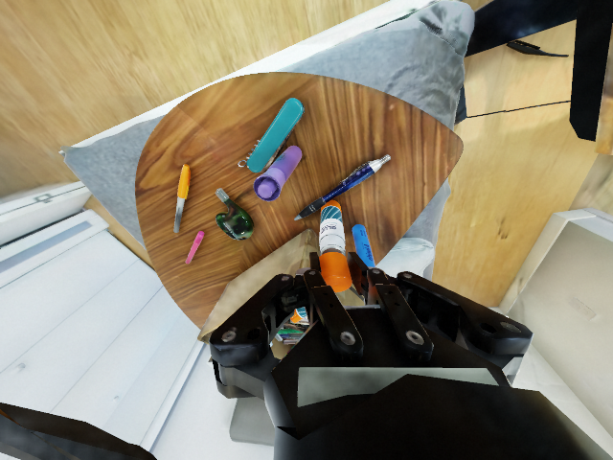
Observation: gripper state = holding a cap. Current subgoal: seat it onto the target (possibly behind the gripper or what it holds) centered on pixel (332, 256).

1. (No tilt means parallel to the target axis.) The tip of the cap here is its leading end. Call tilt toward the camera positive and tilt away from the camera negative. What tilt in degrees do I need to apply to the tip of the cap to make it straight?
-10°
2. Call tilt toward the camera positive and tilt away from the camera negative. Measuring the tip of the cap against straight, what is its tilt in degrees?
+10°
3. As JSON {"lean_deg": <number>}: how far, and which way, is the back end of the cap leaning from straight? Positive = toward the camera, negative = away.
{"lean_deg": -10}
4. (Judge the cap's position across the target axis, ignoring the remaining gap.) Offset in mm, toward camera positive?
-2.0 mm
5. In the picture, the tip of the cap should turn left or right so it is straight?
right
